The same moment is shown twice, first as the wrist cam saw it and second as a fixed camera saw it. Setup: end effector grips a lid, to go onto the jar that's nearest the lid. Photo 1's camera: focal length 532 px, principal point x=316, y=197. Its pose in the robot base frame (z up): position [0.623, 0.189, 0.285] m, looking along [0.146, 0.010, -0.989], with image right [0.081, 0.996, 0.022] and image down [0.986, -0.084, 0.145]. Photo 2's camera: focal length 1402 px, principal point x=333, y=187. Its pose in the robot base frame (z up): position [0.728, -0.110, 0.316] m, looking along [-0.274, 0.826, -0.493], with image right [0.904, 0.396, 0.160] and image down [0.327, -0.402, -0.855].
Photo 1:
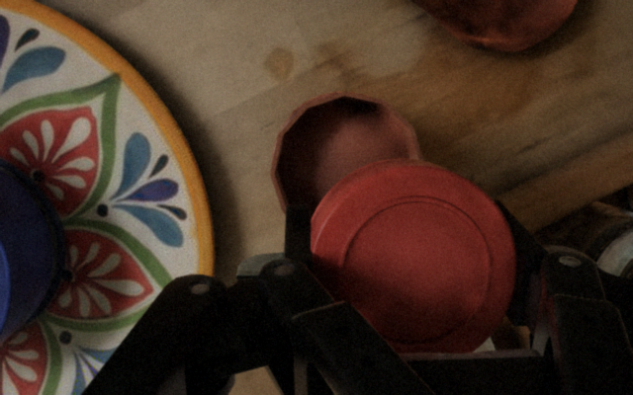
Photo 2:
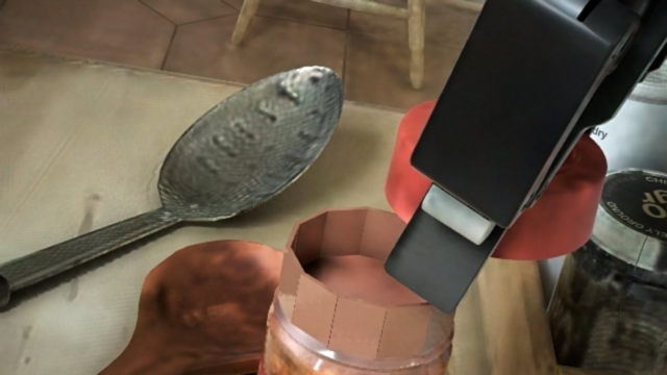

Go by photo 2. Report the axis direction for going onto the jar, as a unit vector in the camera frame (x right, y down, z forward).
[-0.16, 0.86, 0.49]
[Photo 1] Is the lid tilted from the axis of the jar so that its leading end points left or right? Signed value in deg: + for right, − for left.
-1
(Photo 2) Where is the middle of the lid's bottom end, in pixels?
x=488, y=204
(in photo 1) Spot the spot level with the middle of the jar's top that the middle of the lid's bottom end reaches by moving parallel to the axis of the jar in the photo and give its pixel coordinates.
x=389, y=239
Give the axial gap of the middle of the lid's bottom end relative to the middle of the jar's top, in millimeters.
19 mm
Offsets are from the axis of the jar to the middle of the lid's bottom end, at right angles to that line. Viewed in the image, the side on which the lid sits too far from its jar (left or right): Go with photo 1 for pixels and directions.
Right
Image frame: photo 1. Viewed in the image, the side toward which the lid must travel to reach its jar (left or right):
Left
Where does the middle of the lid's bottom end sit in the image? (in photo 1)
x=399, y=254
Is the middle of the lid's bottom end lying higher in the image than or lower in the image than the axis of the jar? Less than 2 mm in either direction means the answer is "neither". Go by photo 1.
Lower
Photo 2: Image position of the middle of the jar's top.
x=376, y=254
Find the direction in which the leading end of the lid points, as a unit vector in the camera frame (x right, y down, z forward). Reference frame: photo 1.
[-0.04, -0.12, 0.99]
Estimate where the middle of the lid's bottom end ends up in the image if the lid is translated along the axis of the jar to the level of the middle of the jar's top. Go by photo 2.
x=473, y=265
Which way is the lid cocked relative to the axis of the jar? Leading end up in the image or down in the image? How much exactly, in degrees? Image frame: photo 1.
Down, 1°
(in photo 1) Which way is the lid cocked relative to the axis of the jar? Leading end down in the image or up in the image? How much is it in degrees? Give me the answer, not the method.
Down, 1°
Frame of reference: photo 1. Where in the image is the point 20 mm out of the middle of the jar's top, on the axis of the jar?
x=353, y=176
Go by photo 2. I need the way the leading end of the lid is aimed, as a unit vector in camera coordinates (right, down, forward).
[-0.15, 0.87, 0.47]
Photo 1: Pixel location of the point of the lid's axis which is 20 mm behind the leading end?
x=415, y=272
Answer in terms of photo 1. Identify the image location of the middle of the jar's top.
x=347, y=170
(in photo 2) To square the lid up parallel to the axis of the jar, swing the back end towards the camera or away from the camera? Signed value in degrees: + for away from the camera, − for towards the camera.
-1
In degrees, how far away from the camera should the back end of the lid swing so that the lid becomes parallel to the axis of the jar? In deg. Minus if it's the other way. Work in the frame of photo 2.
-1
